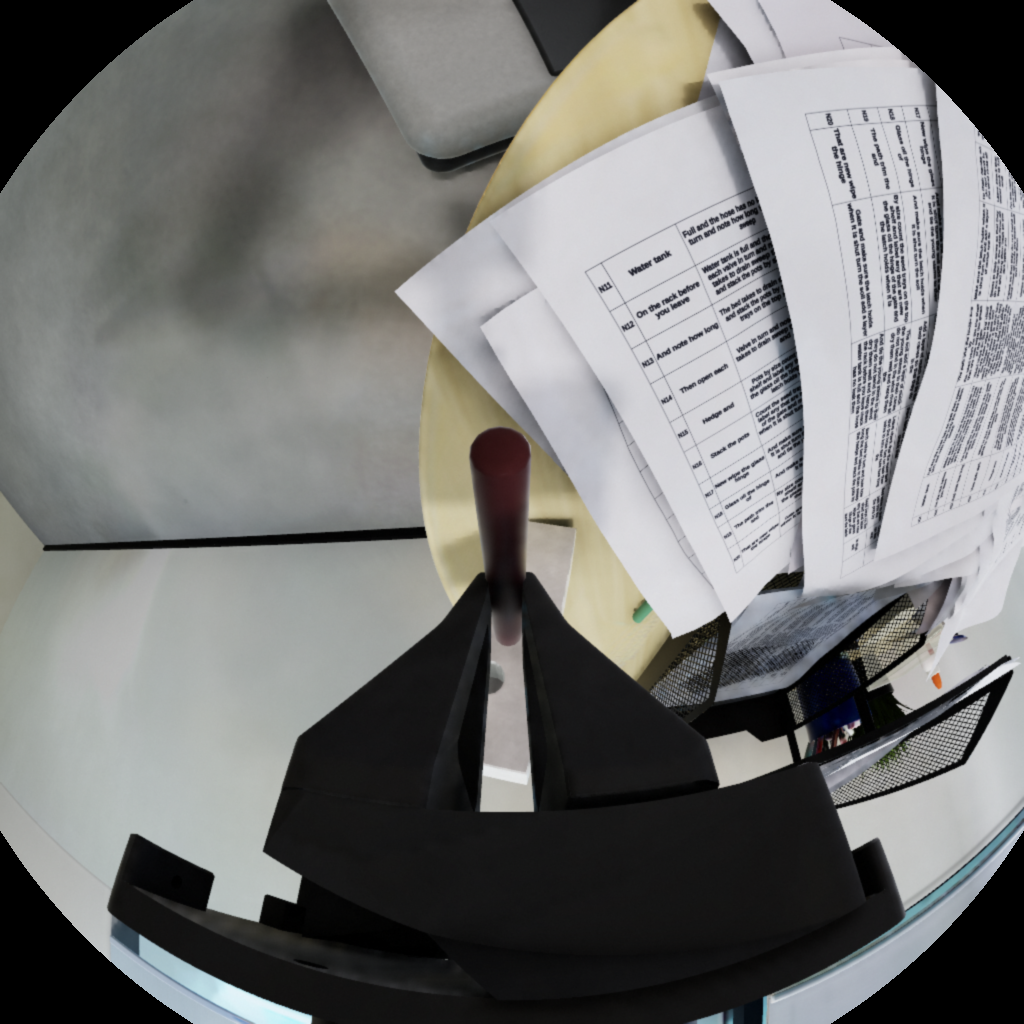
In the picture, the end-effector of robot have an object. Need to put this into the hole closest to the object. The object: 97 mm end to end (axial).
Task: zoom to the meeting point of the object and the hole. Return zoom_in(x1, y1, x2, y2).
zoom_in(400, 520, 620, 740)
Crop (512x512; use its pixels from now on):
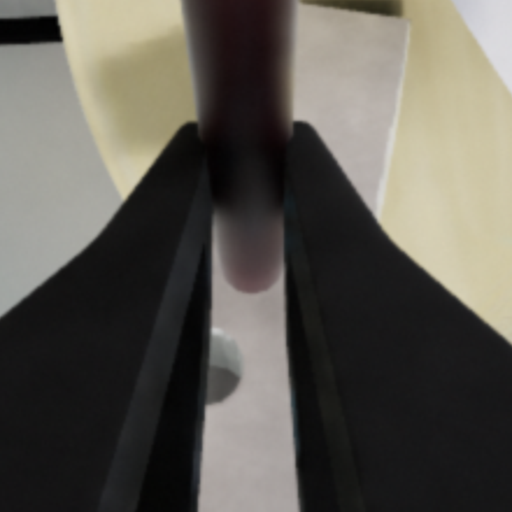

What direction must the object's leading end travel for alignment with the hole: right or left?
left

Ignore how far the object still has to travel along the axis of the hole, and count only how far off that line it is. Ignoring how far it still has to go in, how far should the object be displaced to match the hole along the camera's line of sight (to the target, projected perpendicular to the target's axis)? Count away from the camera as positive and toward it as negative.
-10.0 mm

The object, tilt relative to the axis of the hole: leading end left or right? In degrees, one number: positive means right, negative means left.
0

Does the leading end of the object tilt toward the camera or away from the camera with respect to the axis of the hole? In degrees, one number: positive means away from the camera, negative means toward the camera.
9

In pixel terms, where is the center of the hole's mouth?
[204, 365]

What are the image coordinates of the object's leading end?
[252, 261]

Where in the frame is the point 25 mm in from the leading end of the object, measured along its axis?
[249, 204]

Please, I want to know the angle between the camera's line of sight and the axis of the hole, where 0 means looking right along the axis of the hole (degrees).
22

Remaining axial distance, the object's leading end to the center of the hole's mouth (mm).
16.4 mm

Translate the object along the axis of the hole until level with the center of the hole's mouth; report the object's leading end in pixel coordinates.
[256, 304]

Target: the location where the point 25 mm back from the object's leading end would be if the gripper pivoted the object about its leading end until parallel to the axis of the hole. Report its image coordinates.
[244, 177]
